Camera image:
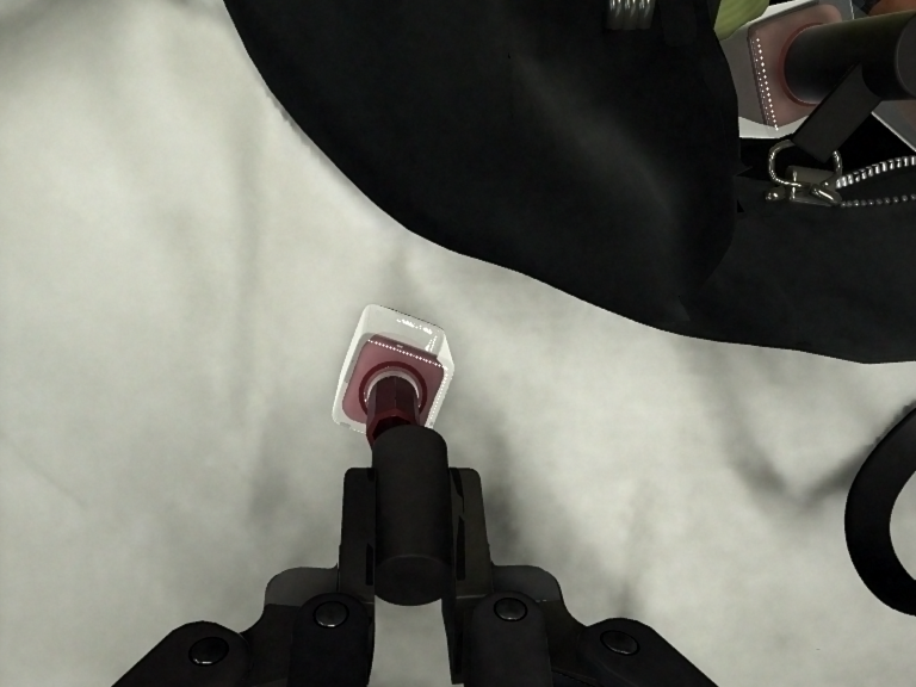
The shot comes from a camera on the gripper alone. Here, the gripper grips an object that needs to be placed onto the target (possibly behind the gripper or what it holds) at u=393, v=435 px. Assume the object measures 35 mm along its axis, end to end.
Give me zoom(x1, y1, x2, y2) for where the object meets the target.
zoom(270, 330, 530, 590)
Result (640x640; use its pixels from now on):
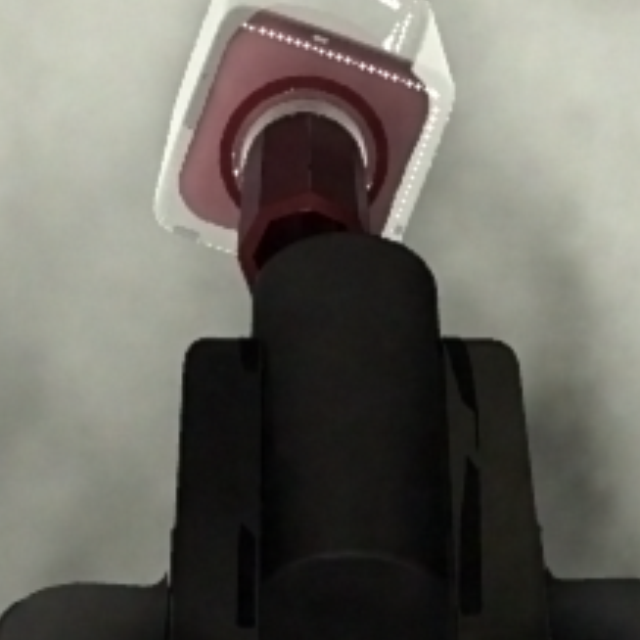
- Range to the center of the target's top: 18.9 cm
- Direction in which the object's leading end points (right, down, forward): [-0.06, -0.64, 0.77]
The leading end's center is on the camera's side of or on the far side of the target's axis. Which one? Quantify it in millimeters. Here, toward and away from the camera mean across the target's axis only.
Far side, 2 mm
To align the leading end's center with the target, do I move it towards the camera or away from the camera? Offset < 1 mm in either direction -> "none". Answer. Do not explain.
Towards
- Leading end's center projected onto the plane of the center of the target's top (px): (343, 277)
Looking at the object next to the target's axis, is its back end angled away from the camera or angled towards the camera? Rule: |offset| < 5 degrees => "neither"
Away
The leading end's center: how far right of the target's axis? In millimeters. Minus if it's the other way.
3
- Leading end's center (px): (345, 294)
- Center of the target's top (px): (305, 258)
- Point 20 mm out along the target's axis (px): (306, 340)
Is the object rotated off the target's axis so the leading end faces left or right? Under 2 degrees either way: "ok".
ok
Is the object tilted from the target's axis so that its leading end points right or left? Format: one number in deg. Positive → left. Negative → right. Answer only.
-1
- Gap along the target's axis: 4 mm
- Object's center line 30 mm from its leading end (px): (350, 571)
